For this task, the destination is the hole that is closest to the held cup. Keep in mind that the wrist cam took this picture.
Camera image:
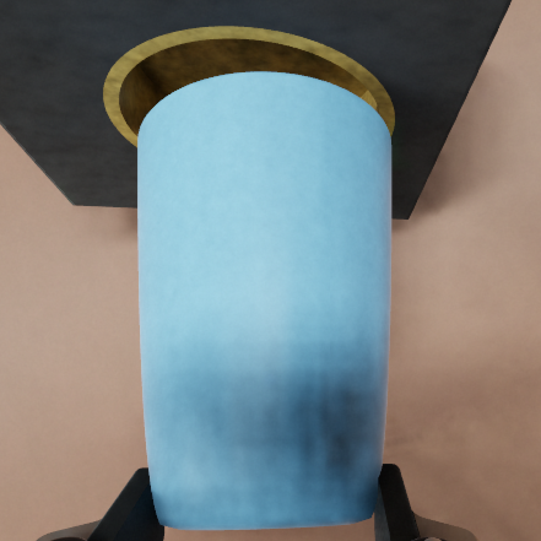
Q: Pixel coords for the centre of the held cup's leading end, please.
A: [266, 154]
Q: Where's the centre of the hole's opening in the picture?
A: [252, 124]
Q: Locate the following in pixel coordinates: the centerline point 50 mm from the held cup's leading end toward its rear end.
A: [267, 303]
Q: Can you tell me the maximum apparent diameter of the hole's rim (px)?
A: 262 px
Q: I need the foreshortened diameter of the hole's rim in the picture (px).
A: 140 px
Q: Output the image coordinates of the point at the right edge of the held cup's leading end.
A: [387, 159]
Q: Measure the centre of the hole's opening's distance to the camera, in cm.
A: 20.0 cm
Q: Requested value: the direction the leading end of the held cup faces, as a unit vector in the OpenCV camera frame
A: [-0.03, -0.93, 0.36]
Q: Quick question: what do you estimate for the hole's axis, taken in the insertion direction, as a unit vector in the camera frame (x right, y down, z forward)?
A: [0.03, -0.96, 0.29]
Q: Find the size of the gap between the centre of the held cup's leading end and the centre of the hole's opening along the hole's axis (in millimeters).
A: 11 mm
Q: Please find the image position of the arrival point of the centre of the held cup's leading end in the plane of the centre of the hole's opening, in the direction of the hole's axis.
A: [268, 125]
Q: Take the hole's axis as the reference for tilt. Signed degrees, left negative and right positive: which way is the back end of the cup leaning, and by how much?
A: +3.2°
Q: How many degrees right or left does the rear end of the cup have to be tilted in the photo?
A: 3.2° left.
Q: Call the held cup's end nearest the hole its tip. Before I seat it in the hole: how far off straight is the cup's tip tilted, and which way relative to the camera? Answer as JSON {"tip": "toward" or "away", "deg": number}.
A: {"tip": "away", "deg": 4.6}
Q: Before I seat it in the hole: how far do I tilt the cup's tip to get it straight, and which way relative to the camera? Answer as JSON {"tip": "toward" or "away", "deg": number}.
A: {"tip": "toward", "deg": 4.6}
